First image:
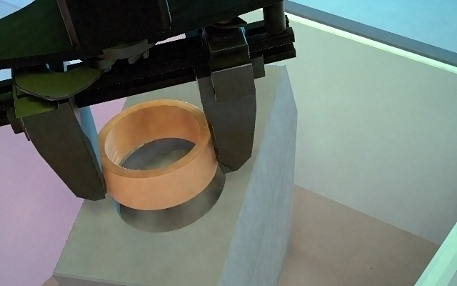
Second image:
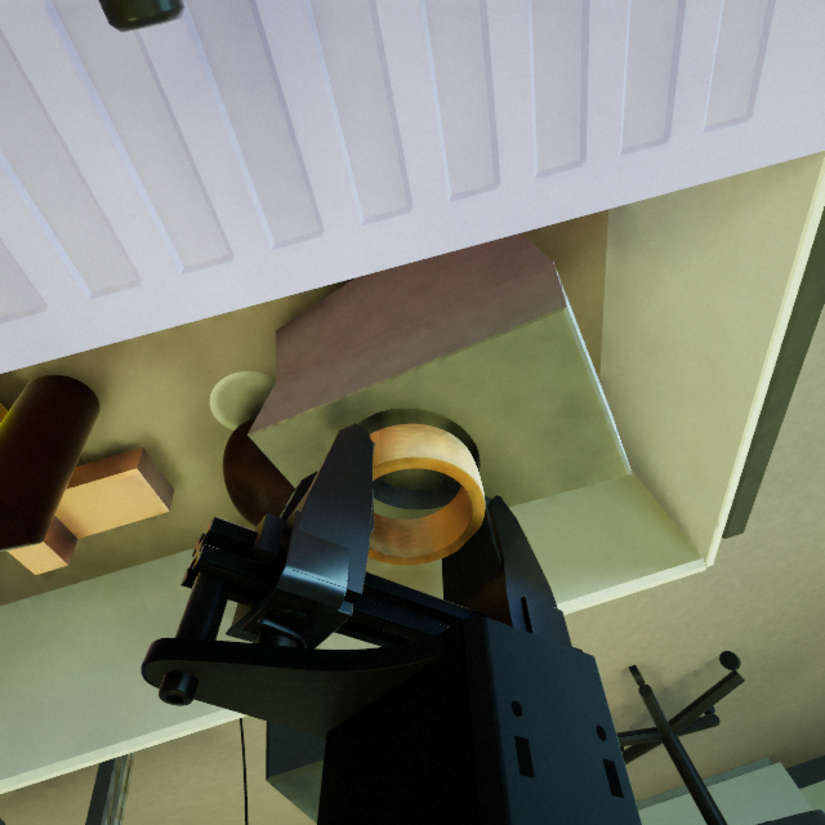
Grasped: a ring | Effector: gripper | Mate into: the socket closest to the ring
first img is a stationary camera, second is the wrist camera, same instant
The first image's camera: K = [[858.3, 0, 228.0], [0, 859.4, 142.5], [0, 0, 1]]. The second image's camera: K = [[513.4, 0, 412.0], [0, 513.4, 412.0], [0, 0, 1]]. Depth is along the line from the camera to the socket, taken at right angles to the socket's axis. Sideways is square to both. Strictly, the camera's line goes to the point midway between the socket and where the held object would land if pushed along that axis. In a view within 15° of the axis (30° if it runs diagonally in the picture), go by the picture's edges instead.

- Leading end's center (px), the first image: (161, 168)
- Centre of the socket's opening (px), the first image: (168, 181)
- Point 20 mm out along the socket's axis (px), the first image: (151, 147)
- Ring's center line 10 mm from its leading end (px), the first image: (155, 147)
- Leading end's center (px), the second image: (408, 479)
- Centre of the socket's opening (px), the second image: (411, 463)
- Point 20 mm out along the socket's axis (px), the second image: (403, 513)
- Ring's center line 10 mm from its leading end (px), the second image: (410, 503)
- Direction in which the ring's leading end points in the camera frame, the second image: [-0.08, -0.55, 0.83]
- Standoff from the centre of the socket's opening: 7.5 mm
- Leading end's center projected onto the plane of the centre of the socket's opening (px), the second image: (410, 461)
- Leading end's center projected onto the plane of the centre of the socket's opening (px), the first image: (167, 181)

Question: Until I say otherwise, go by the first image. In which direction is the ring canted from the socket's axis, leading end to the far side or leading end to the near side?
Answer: Near side

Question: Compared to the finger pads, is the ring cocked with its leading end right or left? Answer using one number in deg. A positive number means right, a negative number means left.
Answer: 0

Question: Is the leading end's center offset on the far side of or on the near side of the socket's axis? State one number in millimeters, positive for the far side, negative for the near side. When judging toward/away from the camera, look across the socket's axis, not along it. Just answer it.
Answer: 0.4

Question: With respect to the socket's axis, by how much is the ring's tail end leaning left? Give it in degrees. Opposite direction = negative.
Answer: -8
